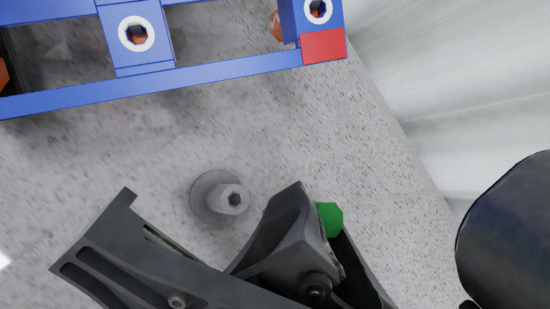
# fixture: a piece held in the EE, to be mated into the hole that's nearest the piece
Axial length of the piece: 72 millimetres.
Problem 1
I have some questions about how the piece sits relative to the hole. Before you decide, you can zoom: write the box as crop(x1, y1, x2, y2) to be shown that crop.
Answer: crop(200, 160, 300, 260)
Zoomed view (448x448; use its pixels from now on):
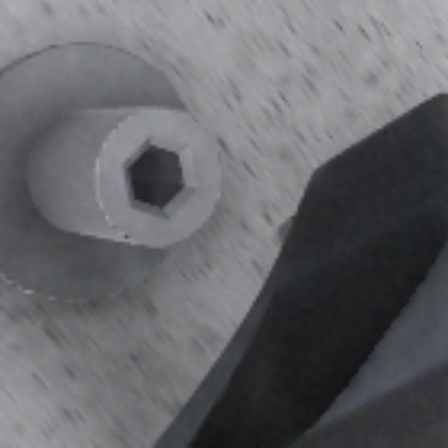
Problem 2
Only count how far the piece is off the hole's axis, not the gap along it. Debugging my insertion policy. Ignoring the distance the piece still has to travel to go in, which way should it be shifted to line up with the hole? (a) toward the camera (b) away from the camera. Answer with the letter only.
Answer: a
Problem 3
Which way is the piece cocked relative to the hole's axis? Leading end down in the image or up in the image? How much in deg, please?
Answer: Hard to tell from this view: somewhere between 4° up and 39° down. I'd look again from closer, or from another side.
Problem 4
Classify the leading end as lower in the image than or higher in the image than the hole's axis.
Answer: lower
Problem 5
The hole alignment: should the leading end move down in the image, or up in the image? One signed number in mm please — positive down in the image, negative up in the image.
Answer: -6
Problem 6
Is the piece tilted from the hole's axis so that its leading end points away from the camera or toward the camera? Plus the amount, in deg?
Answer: Unclear from this view: probably between 22° toward and 21° away. A closer look or another angle would help.
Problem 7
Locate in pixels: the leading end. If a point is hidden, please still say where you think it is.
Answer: (285, 233)
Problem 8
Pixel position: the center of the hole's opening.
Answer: (160, 177)
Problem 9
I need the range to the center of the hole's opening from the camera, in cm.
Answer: 23.3 cm
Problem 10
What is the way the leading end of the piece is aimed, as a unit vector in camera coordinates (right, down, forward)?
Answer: [-0.45, 0.11, 0.89]
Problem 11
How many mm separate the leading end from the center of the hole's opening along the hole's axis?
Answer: 26 mm
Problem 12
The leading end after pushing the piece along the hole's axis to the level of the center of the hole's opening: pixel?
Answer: (210, 223)
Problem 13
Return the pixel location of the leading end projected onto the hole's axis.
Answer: (232, 182)
